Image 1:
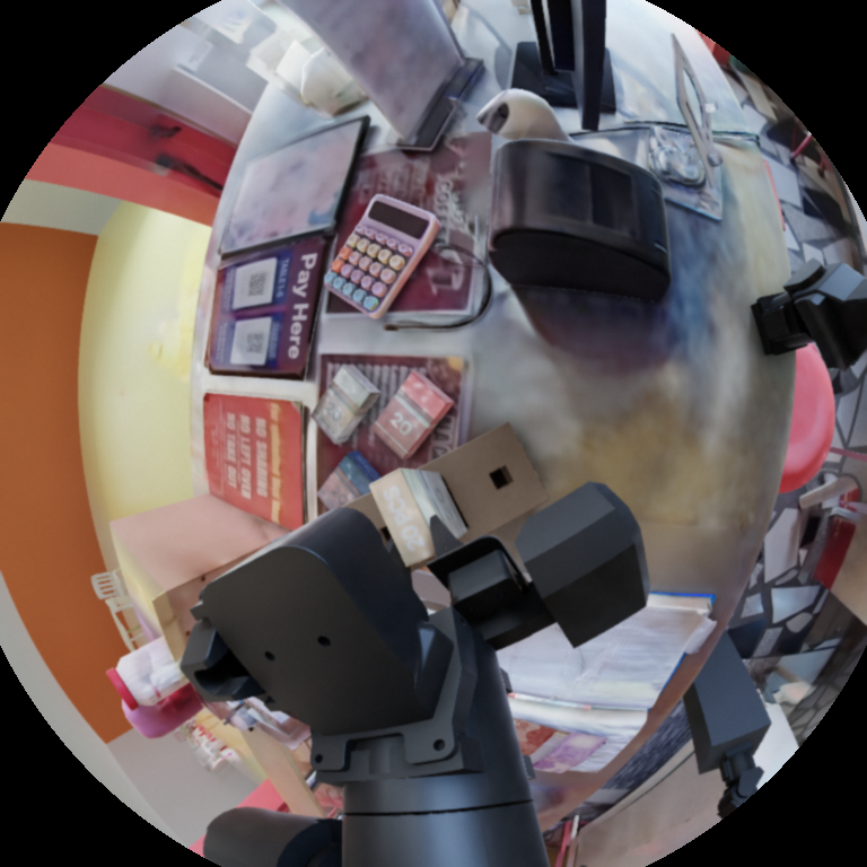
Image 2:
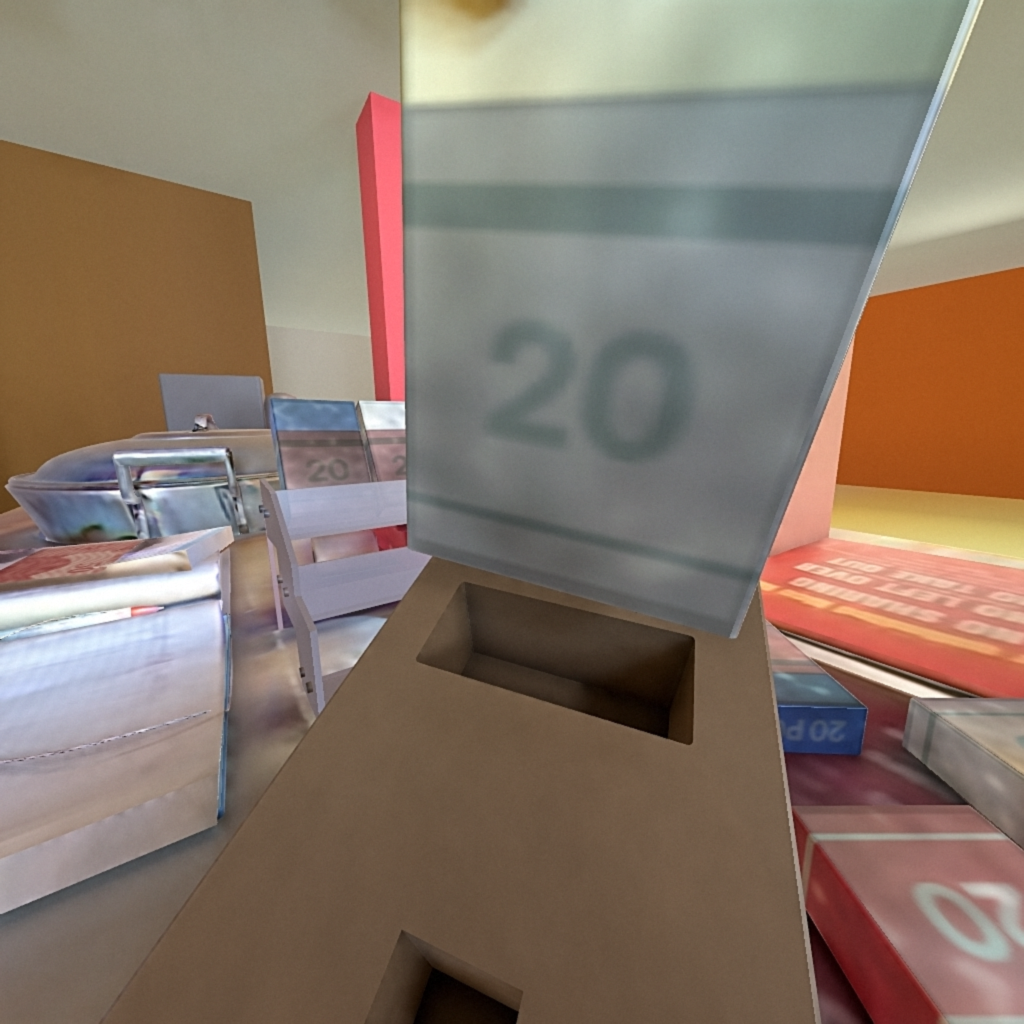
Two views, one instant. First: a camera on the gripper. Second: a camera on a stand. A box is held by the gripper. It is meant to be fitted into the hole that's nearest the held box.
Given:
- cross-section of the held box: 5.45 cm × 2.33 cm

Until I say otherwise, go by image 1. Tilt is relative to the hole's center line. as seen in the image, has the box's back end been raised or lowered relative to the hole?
it's been lowered.
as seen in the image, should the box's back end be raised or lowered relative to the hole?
it should be raised.
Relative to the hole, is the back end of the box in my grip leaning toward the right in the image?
No
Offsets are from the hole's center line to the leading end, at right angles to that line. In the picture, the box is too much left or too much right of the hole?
Too much left
